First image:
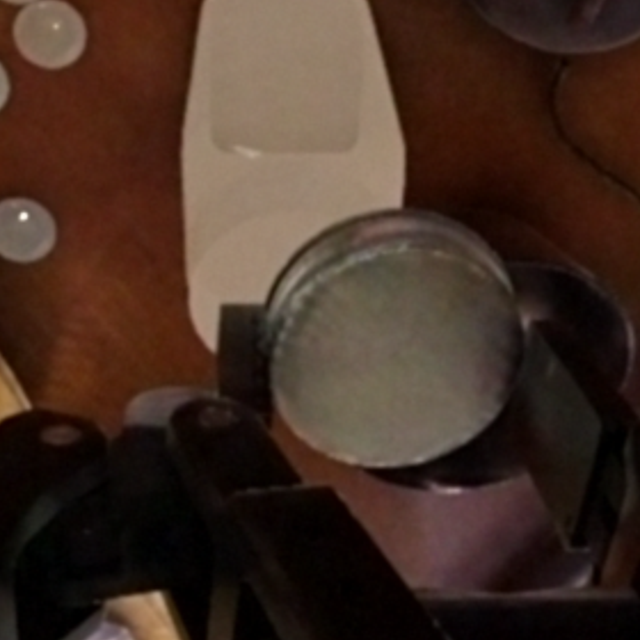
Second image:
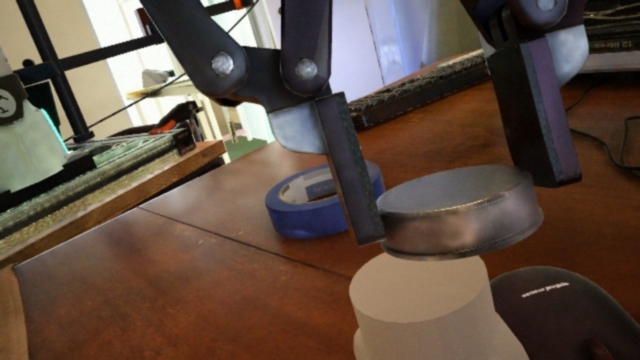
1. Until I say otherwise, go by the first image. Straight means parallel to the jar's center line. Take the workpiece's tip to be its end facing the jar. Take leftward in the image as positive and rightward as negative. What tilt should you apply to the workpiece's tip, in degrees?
-3°
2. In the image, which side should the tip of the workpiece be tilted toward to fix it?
Right
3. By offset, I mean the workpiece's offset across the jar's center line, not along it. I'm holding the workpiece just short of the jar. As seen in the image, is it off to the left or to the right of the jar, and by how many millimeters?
To the right, 15.6 mm
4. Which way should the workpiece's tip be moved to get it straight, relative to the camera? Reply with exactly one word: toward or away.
toward
